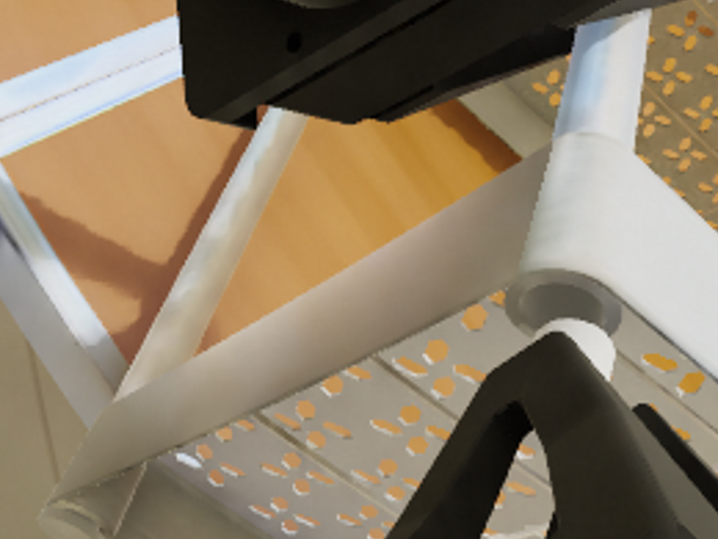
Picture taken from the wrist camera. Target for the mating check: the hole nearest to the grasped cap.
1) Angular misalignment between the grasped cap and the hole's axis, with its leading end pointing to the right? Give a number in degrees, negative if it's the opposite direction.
3
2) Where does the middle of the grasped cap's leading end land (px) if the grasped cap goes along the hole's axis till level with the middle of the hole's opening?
[577, 332]
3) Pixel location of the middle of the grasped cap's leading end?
[575, 343]
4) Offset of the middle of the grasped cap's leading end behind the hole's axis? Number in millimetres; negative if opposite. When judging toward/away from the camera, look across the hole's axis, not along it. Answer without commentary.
4.4
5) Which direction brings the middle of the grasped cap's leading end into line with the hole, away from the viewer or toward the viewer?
toward
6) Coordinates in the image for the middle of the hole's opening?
[562, 312]
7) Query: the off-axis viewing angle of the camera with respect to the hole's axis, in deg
50 degrees
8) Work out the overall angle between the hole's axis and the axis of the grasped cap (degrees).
3 degrees
